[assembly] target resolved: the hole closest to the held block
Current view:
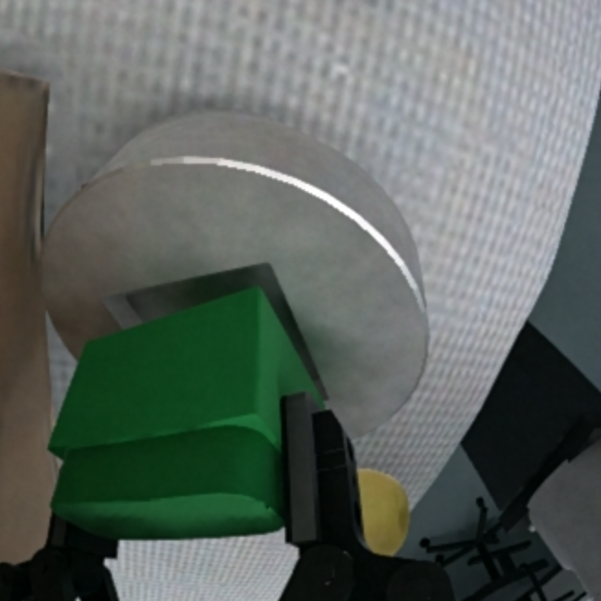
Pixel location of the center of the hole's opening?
(217, 351)

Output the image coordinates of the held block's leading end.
(210, 378)

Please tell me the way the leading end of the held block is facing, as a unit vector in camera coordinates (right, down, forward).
[0.08, -0.65, 0.75]

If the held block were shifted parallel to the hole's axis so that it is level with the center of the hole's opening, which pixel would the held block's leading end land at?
(218, 357)

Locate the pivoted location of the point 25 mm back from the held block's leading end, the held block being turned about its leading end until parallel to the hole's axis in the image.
(187, 441)

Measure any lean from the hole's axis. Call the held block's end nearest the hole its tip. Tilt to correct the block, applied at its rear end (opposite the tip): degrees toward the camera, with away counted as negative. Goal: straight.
-4°

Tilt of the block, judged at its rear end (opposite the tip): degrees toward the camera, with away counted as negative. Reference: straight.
4°

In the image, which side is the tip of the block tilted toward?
Left

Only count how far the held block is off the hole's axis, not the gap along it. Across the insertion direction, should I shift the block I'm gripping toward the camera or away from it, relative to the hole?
I should shift it toward the camera.

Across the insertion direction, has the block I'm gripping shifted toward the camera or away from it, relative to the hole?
It has shifted away from the camera.

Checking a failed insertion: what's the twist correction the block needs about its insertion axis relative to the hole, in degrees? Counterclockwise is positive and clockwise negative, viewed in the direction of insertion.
-2°

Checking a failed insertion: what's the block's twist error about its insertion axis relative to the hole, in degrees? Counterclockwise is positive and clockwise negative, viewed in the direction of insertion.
2°

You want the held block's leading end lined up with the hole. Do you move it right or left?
left

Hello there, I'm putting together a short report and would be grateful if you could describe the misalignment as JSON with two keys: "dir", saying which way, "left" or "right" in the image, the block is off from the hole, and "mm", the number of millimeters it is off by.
{"dir": "right", "mm": 1}

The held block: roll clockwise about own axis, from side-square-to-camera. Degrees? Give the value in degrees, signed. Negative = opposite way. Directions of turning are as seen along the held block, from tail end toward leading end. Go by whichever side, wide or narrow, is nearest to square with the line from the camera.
-32
